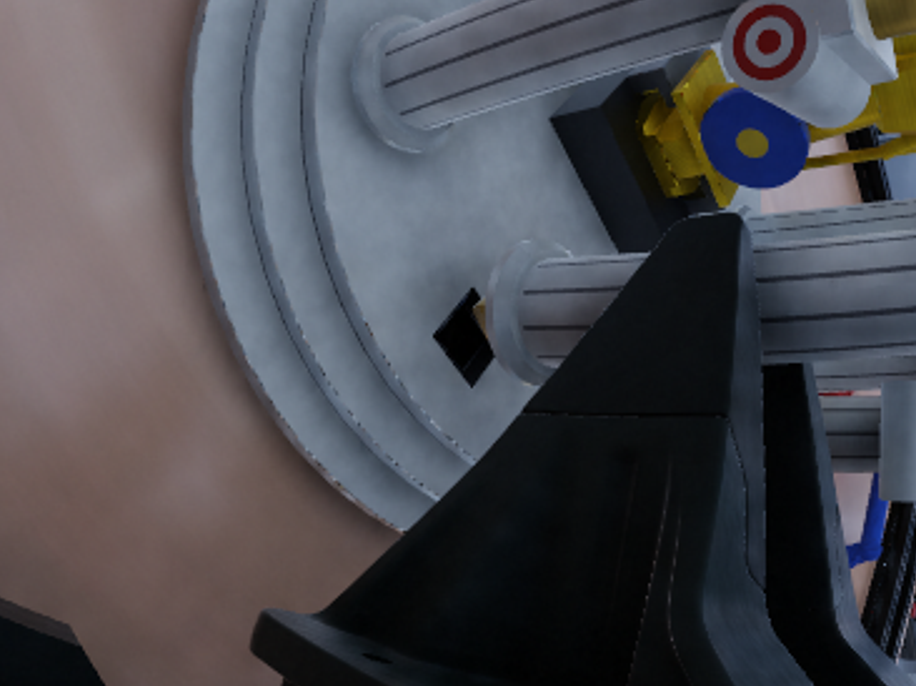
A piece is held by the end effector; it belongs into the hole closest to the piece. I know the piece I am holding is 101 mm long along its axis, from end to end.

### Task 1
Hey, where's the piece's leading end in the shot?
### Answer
(489, 313)

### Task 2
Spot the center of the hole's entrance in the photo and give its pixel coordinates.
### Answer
(472, 337)

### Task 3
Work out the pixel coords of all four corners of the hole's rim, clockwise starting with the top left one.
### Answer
(473, 289), (506, 338), (472, 385), (434, 335)

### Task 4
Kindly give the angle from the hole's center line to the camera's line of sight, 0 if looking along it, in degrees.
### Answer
42°

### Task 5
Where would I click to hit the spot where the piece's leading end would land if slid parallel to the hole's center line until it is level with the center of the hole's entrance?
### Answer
(456, 313)

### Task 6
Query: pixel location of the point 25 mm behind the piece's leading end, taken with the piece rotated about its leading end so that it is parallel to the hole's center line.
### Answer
(590, 312)

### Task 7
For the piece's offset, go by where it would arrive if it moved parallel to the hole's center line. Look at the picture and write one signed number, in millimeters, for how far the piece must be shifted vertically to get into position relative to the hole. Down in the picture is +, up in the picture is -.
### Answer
+4.8 mm

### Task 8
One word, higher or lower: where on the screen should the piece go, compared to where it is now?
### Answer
lower

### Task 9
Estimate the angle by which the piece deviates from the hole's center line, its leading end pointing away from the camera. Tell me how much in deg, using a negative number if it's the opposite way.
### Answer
0

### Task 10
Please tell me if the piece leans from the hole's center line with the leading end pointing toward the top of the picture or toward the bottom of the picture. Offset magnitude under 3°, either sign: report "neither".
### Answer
neither

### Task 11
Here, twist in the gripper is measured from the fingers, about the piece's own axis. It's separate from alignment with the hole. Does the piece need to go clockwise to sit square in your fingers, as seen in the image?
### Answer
No

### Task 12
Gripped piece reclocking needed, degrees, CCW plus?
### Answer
+29°

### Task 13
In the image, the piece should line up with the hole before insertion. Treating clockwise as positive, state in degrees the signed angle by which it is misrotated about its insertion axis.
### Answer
+9°

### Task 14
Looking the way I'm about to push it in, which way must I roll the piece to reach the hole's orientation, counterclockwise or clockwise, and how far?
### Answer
Counterclockwise, 9°.

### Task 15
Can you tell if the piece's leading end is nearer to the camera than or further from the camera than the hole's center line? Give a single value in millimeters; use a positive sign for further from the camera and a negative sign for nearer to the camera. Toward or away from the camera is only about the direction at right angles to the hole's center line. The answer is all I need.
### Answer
-4.4

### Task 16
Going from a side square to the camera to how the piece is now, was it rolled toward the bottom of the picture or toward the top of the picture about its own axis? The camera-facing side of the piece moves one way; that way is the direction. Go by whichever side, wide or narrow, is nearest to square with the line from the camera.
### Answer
Down
